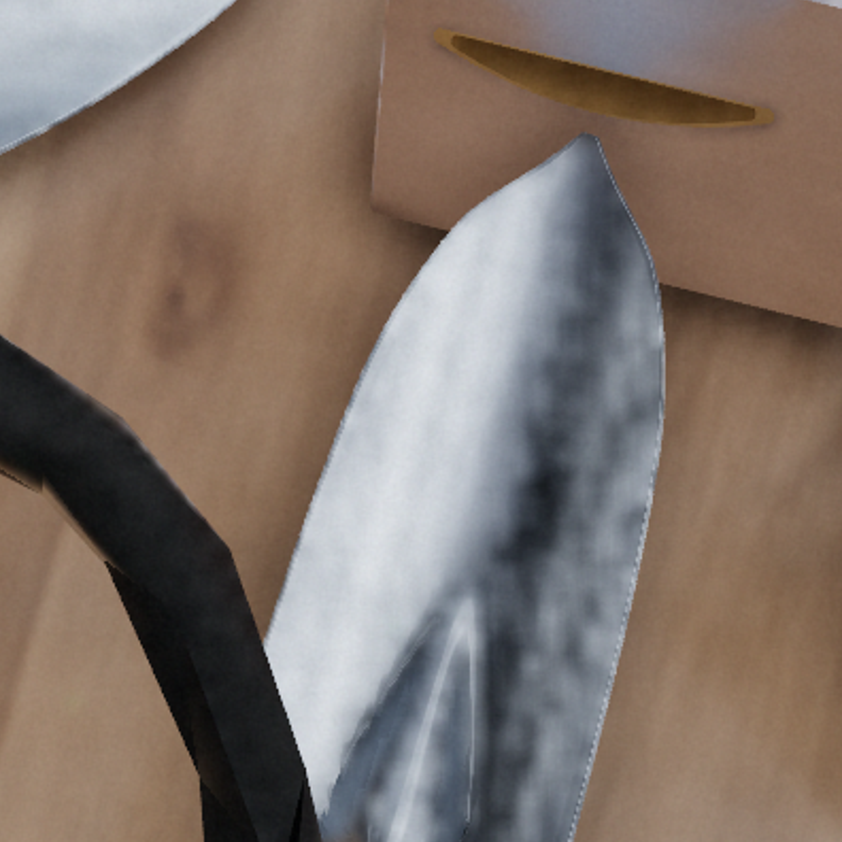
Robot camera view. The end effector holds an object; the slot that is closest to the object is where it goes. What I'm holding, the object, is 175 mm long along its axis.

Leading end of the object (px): (590, 134)
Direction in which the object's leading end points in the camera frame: [0.26, -0.92, 0.31]
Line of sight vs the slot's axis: 64°
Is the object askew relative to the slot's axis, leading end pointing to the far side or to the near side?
Near side
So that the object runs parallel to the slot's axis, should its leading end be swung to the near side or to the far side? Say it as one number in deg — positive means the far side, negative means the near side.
7
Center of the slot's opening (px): (601, 91)
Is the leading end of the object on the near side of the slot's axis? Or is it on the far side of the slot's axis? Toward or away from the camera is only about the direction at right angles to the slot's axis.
Far side
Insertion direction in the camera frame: [0.22, -0.88, 0.42]
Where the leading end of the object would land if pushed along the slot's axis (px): (594, 121)
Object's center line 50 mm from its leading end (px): (442, 647)
